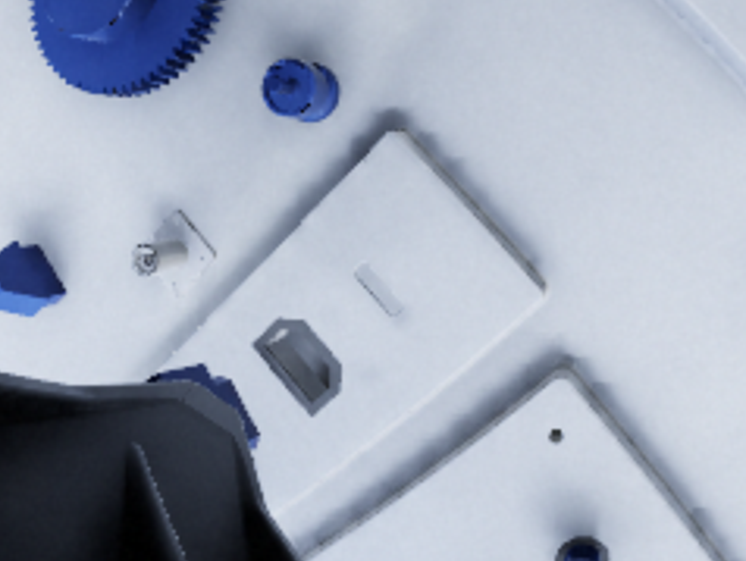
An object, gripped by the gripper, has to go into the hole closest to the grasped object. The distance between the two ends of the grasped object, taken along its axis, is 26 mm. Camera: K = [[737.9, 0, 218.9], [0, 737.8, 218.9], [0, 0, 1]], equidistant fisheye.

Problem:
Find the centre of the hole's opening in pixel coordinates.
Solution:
(300, 362)
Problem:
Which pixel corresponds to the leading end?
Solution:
(230, 415)
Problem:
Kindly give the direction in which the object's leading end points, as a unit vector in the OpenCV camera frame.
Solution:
[0.47, 0.06, 0.88]
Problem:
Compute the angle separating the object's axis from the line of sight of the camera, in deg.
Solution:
29.1°
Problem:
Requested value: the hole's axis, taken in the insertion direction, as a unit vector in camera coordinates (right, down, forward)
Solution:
[0.49, -0.07, 0.87]
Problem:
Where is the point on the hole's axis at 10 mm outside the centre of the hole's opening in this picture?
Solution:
(283, 373)
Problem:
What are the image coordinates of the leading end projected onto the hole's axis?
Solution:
(229, 405)
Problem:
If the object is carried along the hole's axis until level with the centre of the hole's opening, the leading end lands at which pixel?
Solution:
(301, 371)
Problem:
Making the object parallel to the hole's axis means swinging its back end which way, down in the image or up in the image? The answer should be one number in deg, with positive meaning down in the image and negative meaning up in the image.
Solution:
7.6
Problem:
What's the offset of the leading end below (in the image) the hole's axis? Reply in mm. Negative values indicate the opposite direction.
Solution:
2
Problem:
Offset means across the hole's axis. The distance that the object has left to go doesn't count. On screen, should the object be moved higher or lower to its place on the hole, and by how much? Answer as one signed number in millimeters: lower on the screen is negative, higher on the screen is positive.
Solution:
+2 mm
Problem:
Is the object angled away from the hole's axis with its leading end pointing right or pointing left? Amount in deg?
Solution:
left, 1.4°
